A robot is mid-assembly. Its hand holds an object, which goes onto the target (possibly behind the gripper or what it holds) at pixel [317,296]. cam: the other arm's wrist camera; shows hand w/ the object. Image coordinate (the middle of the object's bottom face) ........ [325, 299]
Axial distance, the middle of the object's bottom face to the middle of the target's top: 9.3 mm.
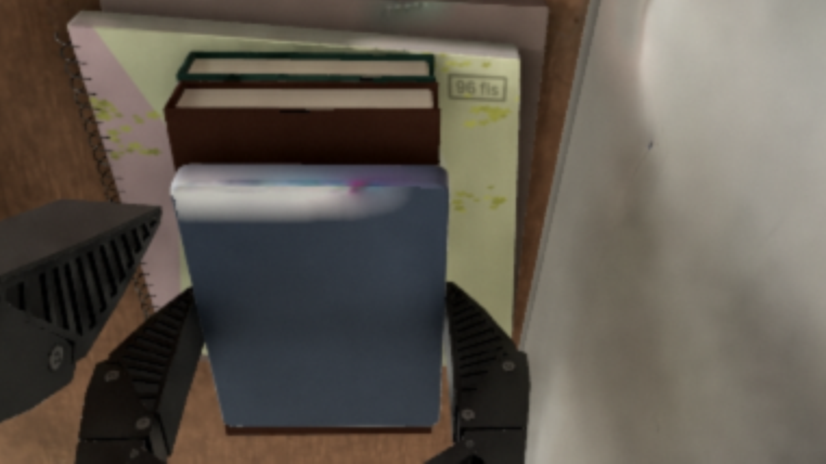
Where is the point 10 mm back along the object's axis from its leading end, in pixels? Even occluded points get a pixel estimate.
[322, 317]
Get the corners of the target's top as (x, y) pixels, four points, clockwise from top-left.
[160, 107], [442, 108], [433, 435], [225, 437]
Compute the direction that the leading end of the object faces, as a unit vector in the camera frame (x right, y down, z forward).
[-0.02, -0.58, 0.81]
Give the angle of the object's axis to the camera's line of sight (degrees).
47°
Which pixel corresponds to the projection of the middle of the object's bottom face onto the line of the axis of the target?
[315, 311]
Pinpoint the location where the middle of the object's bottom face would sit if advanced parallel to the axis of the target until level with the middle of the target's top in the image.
[327, 285]
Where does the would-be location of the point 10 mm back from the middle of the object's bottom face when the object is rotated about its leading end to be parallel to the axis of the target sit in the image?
[322, 316]
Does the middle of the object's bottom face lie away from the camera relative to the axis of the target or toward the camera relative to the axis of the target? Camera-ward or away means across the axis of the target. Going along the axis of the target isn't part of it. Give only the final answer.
toward
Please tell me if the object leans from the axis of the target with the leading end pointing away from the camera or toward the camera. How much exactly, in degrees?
toward, 4°
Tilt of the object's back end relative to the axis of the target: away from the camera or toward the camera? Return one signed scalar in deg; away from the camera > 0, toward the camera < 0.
+4
